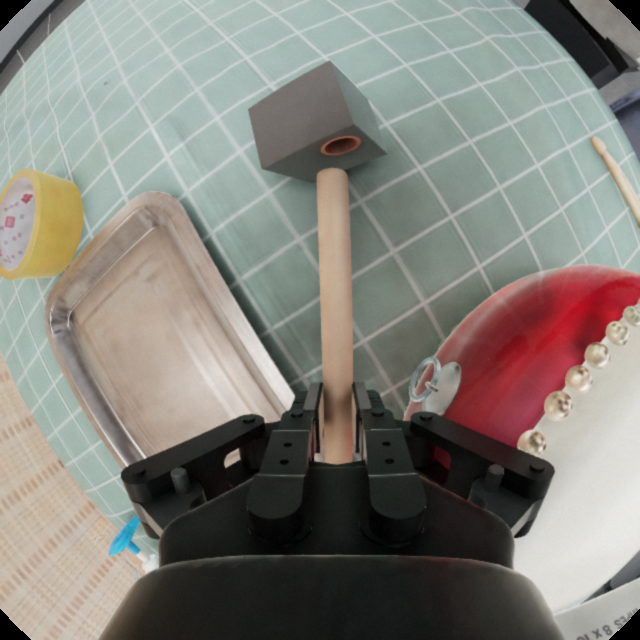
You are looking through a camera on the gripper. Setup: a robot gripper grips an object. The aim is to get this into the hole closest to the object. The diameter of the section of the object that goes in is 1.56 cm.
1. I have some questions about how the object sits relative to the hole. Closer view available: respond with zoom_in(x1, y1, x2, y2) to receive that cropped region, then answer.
zoom_in(250, 130, 410, 290)
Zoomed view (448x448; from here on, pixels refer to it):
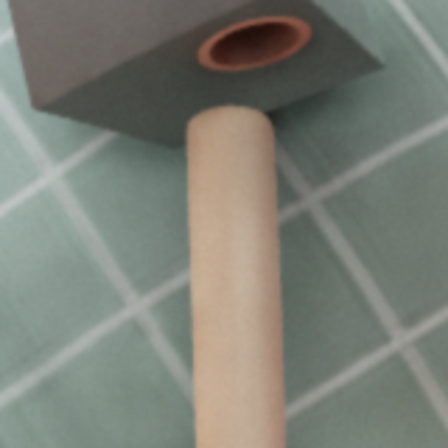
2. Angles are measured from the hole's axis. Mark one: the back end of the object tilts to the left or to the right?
left
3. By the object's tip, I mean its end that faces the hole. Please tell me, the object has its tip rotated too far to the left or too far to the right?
Too far to the right.
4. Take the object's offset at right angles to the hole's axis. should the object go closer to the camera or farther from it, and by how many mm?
closer to the camera, 4 mm
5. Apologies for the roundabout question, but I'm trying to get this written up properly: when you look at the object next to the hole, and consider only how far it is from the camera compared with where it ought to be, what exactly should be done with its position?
Move it closer to the camera
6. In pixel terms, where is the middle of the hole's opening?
x=254, y=44
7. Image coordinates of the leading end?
x=229, y=115
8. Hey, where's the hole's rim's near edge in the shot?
x=250, y=25
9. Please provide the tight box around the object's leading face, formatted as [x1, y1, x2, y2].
[189, 101, 269, 129]
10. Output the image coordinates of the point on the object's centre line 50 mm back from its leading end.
x=239, y=386
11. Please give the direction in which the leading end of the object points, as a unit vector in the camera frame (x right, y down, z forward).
[-0.03, -0.99, -0.13]
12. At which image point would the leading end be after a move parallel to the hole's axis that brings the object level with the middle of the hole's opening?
x=214, y=65
